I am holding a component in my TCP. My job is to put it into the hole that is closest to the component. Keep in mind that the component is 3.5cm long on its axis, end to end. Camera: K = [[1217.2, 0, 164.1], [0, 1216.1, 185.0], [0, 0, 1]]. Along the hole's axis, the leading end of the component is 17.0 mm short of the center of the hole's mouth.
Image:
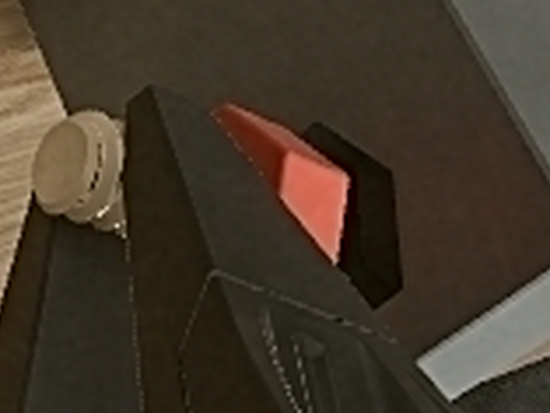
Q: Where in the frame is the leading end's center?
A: x=270, y=230
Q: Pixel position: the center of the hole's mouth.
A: x=325, y=229
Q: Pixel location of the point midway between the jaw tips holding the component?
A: x=124, y=143
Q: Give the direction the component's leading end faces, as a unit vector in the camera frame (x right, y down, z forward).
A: [0.71, 0.25, 0.66]
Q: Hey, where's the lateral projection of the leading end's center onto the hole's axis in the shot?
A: x=235, y=243
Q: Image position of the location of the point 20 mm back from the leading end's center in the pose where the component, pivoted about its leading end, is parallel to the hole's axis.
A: x=146, y=249
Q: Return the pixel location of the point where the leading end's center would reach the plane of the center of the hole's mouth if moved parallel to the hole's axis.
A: x=361, y=217
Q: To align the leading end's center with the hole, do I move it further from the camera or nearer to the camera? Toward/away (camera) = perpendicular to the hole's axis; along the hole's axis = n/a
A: Further
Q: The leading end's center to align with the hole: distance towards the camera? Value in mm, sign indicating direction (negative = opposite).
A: -7.2
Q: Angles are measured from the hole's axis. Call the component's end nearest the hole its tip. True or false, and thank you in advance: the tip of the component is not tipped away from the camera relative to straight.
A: False
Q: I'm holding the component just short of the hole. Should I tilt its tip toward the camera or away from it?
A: Toward the camera.
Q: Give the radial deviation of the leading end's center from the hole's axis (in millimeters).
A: 7.3 mm
